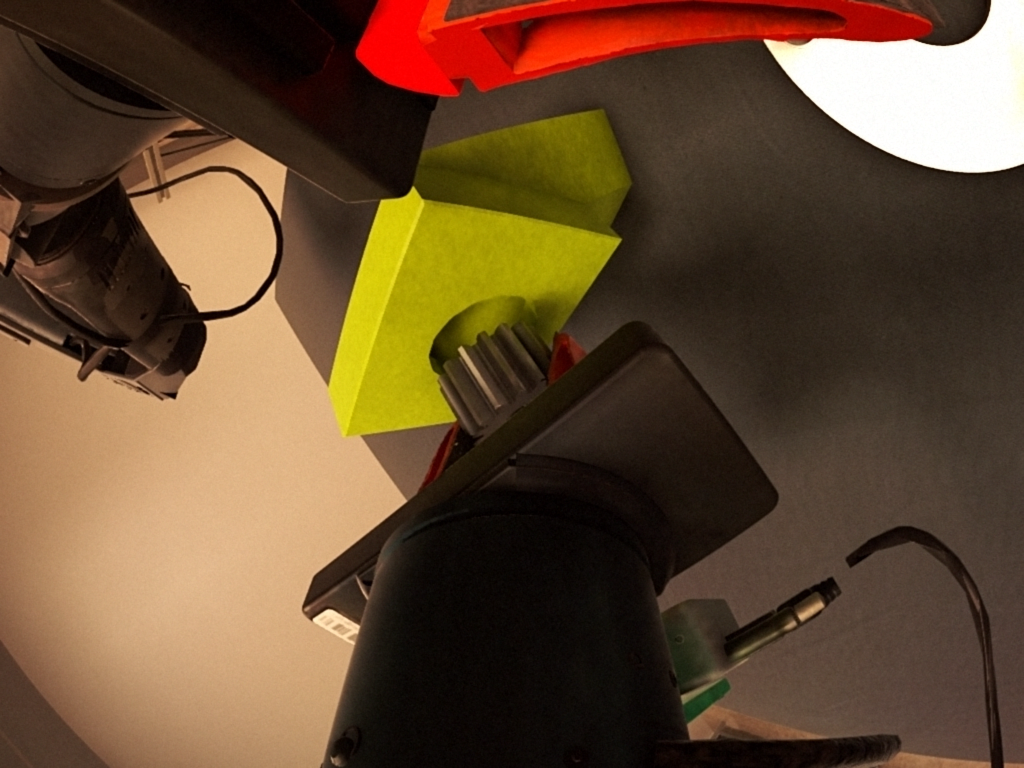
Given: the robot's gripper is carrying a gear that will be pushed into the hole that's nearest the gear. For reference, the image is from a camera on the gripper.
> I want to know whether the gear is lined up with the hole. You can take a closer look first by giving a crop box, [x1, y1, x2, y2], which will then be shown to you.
[330, 220, 550, 440]
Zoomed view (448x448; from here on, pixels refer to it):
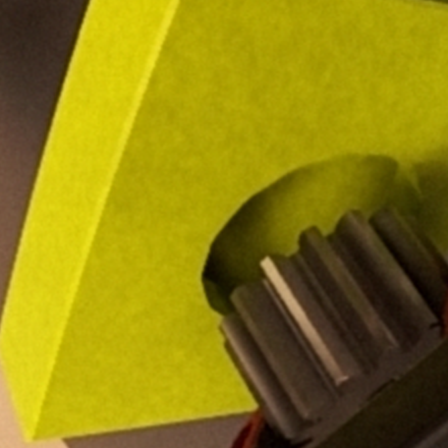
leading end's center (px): (320, 284)
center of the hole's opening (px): (315, 246)
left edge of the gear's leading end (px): (224, 346)
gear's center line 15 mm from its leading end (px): (361, 347)
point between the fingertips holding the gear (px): (370, 335)
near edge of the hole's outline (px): (277, 178)
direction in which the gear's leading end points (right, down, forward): [-0.52, -0.77, 0.37]
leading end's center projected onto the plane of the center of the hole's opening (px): (301, 252)

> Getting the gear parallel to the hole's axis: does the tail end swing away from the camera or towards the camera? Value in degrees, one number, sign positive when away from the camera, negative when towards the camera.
-6.7

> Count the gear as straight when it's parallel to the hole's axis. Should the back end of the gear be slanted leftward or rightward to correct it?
It should be slanted leftward.

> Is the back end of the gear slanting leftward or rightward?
It slants rightward.
